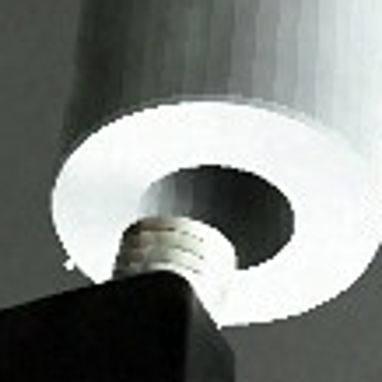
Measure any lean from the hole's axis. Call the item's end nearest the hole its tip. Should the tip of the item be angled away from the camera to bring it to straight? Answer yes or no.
yes
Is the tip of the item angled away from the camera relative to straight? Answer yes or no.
no
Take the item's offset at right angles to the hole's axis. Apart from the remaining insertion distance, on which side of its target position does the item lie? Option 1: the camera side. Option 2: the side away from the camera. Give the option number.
1
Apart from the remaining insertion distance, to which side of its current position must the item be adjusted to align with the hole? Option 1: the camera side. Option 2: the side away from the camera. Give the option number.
2
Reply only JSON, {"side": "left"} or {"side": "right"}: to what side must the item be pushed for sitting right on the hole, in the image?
{"side": "right"}
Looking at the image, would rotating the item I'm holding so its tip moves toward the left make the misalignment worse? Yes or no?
No
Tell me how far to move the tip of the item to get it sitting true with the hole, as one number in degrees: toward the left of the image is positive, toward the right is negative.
6.8°
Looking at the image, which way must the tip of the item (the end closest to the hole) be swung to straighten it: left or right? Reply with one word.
left
